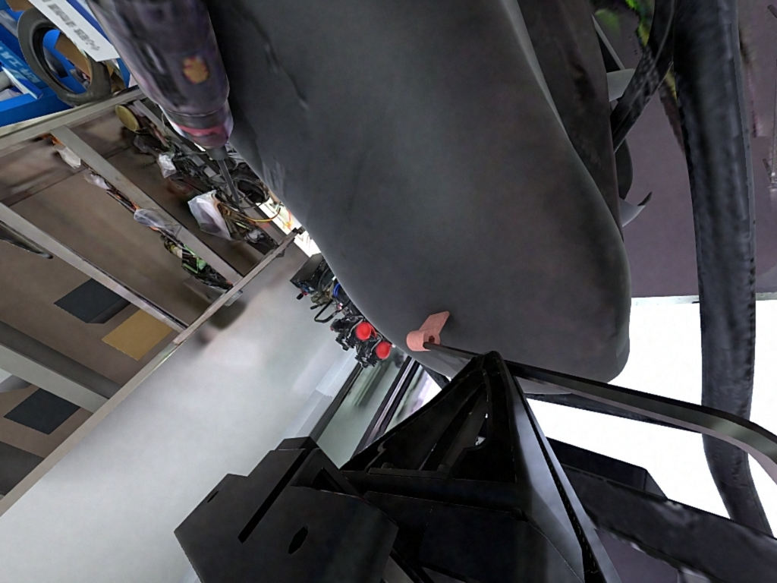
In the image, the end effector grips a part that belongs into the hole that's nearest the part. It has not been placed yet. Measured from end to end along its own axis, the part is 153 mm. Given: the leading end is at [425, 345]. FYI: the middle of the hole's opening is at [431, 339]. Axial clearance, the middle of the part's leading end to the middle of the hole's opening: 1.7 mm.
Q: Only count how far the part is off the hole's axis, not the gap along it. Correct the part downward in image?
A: No

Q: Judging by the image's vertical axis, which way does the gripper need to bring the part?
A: Up

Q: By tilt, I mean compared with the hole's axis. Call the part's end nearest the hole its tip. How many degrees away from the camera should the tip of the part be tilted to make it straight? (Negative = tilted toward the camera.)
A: -14°

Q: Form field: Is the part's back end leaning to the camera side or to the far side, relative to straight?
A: The back end leans 14° to the camera side.

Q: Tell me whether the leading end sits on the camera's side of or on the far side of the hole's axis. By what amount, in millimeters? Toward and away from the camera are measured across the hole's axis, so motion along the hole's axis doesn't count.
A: Camera's side, 7.5 mm

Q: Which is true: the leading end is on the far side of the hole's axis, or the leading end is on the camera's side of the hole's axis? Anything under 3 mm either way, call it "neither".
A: Camera's side

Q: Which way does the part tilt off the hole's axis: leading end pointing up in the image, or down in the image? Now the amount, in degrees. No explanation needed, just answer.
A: Up, 7°

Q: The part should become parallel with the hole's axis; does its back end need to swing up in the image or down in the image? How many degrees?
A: Up, 7°

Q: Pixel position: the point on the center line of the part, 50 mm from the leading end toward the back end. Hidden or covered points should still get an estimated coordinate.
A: [462, 354]

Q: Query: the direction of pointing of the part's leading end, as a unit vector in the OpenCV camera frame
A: [-0.27, 0.09, 0.96]

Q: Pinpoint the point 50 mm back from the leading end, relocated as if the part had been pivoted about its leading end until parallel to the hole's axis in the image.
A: [477, 342]

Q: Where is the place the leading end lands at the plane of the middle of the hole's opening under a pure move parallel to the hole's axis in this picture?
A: [424, 345]

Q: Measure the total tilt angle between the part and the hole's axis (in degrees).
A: 15°
